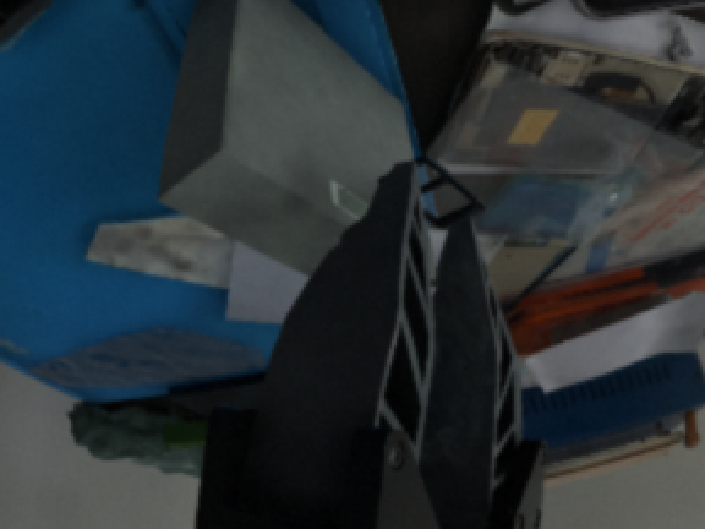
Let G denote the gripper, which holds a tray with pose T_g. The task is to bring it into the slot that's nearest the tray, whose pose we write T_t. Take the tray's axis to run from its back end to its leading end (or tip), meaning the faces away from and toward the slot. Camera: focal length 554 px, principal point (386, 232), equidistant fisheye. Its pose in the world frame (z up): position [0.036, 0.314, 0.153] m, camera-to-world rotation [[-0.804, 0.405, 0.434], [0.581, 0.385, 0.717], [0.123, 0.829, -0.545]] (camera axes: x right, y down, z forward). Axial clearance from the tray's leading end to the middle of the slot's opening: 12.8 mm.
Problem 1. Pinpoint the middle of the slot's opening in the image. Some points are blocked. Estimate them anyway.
(380, 223)
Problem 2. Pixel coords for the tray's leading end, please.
(409, 207)
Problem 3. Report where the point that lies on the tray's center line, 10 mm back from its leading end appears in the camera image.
(444, 190)
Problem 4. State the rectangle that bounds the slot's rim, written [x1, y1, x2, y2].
[337, 184, 417, 256]
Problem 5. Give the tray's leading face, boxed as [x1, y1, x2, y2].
[373, 180, 440, 229]
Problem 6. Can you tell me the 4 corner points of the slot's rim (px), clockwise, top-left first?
(337, 184), (414, 238), (417, 256), (338, 205)
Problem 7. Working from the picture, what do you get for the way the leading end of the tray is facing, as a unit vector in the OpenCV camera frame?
[-0.81, 0.38, 0.44]
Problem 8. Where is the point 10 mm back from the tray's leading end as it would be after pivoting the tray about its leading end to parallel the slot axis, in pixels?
(443, 189)
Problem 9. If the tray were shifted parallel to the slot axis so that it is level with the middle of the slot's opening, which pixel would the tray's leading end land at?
(368, 228)
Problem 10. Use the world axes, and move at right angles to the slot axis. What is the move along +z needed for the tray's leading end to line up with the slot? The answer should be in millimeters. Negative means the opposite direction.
-4.5
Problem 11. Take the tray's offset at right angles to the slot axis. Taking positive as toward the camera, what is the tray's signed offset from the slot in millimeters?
+7.5 mm
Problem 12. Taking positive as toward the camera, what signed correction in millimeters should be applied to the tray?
-7.5 mm
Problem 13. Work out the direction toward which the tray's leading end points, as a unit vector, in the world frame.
[1.00, -0.01, -0.02]
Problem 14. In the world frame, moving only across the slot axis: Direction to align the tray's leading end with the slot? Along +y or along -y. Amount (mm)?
+y, 5.9 mm
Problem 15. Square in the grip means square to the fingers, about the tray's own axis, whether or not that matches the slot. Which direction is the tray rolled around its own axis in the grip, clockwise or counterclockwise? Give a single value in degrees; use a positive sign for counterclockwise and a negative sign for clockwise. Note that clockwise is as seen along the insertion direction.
1
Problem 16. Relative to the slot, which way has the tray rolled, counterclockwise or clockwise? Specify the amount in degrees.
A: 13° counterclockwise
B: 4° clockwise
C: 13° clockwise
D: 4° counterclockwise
D
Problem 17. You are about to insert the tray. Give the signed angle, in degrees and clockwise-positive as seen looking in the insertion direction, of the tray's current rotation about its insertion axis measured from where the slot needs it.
-4°
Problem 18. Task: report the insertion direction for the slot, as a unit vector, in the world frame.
[1.00, 0.00, 0.00]
